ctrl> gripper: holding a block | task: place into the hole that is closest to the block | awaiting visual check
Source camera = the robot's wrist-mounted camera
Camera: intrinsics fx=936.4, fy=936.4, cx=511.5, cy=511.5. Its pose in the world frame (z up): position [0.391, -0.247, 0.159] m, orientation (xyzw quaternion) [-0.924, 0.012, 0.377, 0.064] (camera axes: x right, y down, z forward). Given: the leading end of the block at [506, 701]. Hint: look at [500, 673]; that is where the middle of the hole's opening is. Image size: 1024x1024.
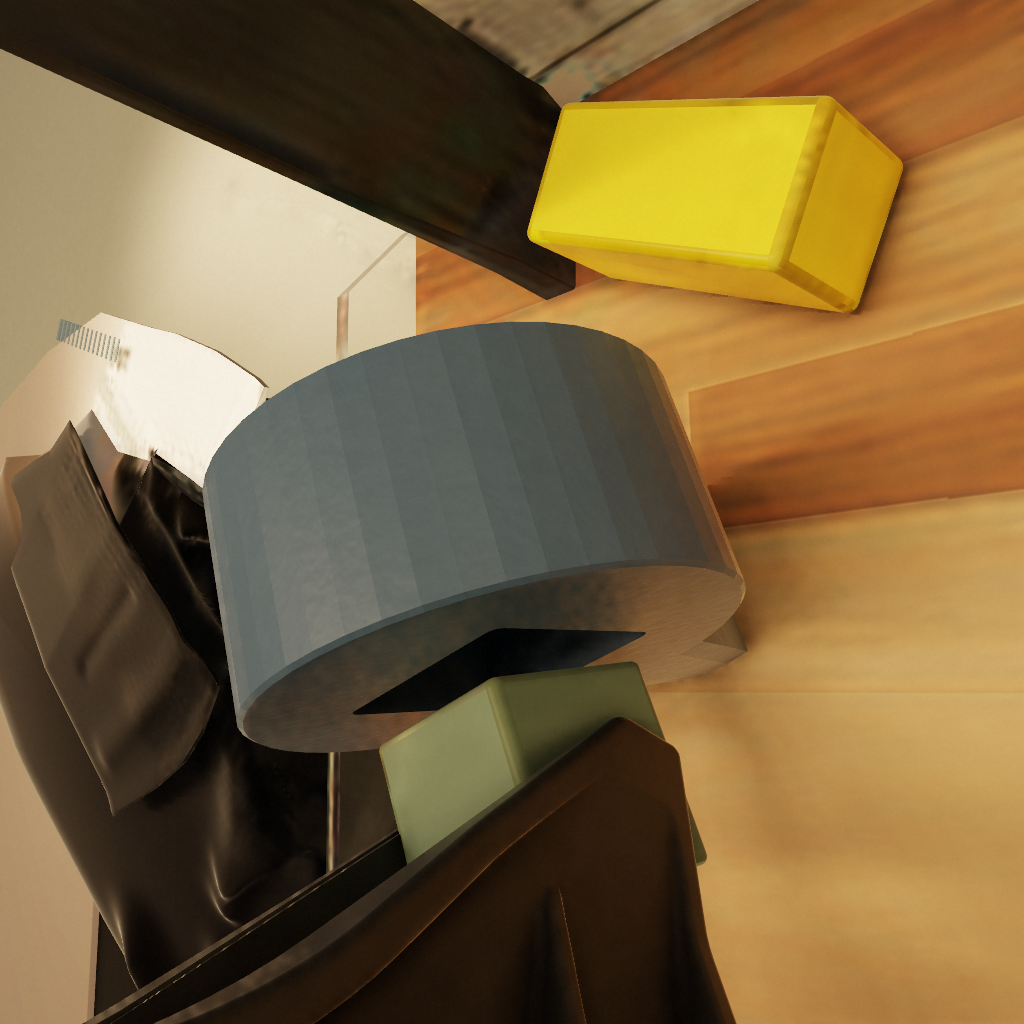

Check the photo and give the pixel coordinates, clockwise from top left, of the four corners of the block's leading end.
[372, 746], [490, 675], [641, 657], [519, 721]

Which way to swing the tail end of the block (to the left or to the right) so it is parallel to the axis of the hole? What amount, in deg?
2° left

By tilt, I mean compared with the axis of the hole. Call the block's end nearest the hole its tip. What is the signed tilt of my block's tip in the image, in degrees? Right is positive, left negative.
-2°

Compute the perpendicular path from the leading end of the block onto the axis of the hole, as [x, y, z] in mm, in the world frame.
[1.3, 0.6, 1.2]

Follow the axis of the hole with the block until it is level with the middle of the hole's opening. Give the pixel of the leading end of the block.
[500, 676]

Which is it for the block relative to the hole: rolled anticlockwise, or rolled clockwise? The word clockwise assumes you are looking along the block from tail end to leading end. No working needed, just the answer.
anticlockwise

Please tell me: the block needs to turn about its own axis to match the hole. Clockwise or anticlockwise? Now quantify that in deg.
5° clockwise

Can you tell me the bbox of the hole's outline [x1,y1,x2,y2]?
[346, 627, 651, 716]

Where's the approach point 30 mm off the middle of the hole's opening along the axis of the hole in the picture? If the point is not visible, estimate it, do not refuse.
[557, 883]

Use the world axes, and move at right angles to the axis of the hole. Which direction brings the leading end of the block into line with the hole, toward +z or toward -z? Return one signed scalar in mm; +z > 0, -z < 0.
1.2

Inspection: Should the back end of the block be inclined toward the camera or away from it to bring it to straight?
The back end should be inclined 2° toward the camera.

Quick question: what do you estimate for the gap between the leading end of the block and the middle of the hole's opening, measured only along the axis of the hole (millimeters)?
3.9

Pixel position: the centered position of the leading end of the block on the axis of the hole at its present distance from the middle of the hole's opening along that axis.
[507, 698]

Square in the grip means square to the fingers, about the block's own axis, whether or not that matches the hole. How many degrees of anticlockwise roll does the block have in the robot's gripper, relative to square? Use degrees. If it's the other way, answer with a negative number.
4

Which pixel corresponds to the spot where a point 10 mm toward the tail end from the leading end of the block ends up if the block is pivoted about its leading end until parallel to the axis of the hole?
[524, 768]

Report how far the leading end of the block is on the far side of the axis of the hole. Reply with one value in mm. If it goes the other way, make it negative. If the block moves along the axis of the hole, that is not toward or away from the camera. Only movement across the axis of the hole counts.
1.8

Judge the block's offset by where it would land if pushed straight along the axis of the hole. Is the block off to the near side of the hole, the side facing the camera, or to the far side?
far

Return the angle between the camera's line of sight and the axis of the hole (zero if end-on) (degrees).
76
